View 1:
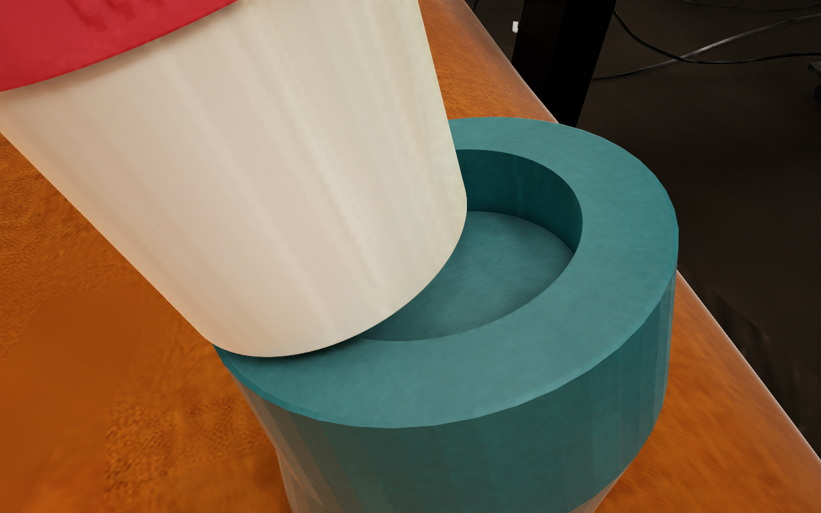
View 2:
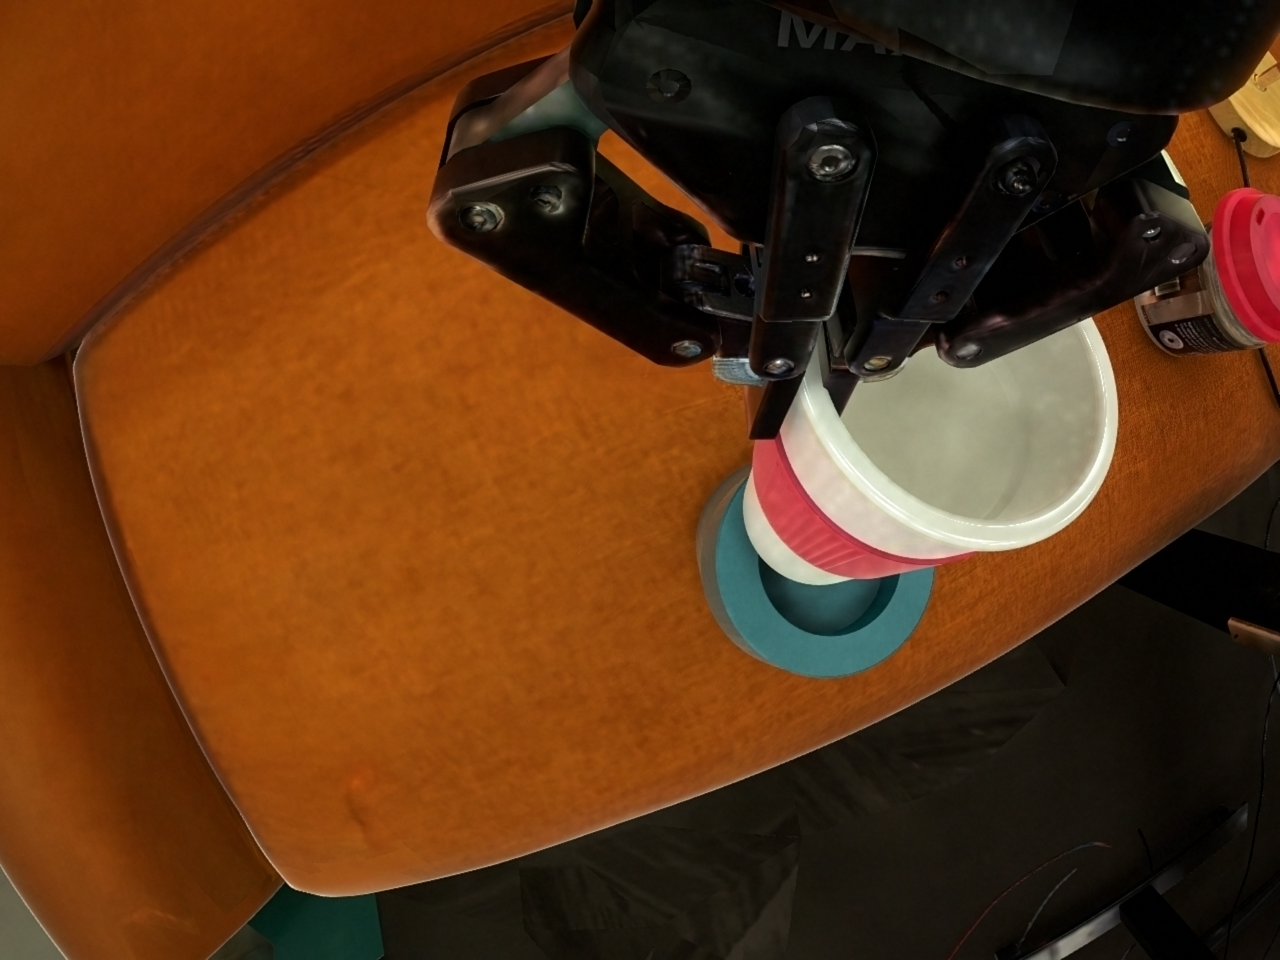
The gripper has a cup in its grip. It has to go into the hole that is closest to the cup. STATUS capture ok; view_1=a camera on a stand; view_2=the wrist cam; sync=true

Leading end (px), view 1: [323, 237]
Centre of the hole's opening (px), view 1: [427, 228]
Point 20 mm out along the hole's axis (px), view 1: [410, 156]
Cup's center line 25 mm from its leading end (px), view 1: [274, 149]
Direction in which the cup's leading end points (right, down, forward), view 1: [0.31, 0.69, 0.65]
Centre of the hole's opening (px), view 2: [832, 559]
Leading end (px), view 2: [816, 510]
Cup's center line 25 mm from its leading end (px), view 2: [830, 496]
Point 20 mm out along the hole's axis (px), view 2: [848, 556]
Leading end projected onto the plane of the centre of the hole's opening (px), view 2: [812, 512]
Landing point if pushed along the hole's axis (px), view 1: [332, 258]
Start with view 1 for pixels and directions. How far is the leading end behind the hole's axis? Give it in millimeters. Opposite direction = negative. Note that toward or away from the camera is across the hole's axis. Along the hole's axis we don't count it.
0
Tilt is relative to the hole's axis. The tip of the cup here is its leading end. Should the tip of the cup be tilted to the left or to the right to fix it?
The tip should be tilted to the left.
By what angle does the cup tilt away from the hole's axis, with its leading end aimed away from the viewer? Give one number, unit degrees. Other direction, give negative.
2.2
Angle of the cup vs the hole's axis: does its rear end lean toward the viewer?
Yes
